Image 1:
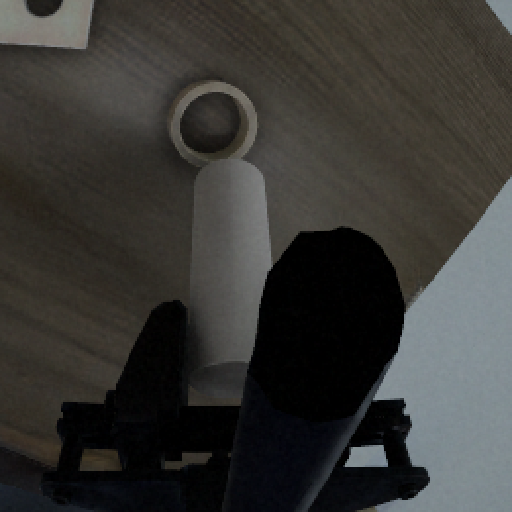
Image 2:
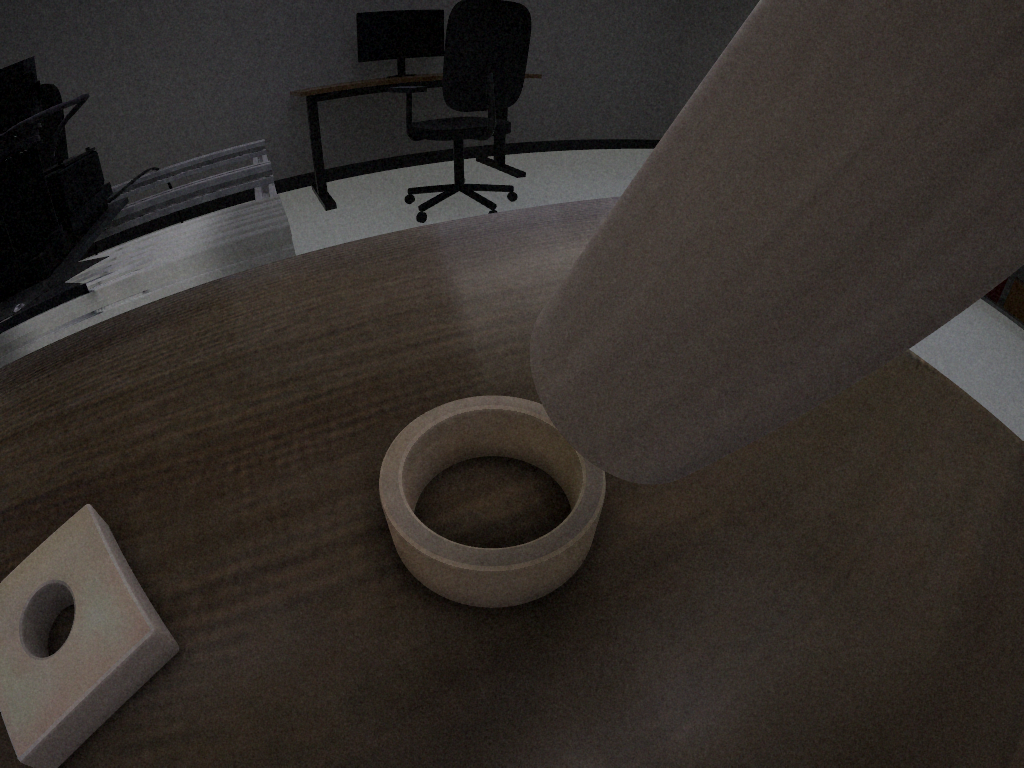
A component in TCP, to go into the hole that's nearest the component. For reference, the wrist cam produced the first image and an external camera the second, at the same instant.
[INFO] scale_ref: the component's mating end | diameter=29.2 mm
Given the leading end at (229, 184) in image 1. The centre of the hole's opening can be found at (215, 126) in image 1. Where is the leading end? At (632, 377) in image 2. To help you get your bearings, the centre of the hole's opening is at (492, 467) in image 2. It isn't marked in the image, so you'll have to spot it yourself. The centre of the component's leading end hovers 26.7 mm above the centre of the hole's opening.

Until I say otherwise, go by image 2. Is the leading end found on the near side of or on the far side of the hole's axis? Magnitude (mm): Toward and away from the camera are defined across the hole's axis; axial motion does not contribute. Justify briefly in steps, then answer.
Image 2: leading end at (632, 377), hole at (492, 467)
Image 1: leading end at (229, 184), hole at (215, 126)
Let g be the gap along the axis, d the offset away from image 2's camera, and s the offset to the right in image 2
s ≈ 19.5 mm
In image 2 it looks 11.1 mm out along the axis: 0.65 g + 0.75 d - 0.14 s = 11.1
In image 1 it looks 14.8 mm across the axis (down is positive): -0.83 d + 0.56 s = 14.8
Solving: g = 26.7 mm, d = -4.7 mm
So: 4.7 mm to the near side
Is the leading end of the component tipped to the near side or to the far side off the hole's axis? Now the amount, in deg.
19 degrees to the far side
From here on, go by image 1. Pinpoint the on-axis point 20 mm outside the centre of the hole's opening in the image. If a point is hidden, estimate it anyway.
(224, 134)
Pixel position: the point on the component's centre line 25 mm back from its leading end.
(230, 227)
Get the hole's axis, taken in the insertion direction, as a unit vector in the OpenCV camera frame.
[-0.25, -0.42, 0.87]
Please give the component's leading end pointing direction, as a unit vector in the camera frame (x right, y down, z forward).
[-0.02, -0.79, 0.62]
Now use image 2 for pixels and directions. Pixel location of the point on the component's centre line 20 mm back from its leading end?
(734, 286)
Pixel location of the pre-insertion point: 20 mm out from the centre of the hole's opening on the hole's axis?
(490, 379)
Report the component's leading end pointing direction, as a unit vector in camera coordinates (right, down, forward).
[-0.35, 0.45, 0.82]
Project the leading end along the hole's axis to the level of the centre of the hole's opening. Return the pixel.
(601, 500)
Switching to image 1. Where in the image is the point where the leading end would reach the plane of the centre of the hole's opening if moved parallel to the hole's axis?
(216, 168)
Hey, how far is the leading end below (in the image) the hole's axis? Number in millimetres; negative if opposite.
20.0
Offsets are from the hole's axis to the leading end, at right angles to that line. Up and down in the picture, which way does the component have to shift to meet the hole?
Up
